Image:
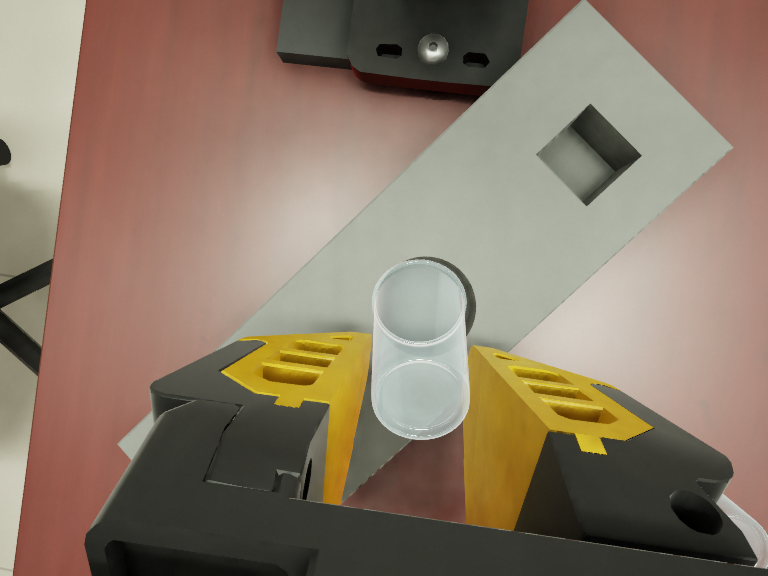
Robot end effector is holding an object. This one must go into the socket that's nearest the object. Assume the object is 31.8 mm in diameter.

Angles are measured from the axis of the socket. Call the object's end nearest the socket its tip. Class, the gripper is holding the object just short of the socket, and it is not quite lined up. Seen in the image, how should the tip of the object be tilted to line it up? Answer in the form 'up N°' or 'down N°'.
down 23°
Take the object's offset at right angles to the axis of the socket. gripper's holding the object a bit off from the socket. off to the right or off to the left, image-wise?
to the left
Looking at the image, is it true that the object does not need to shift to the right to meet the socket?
No
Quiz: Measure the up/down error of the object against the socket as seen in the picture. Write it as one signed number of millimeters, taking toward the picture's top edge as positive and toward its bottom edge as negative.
+1.5 mm
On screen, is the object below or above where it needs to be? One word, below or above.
above
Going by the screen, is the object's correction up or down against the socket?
The correction is down on the screen.
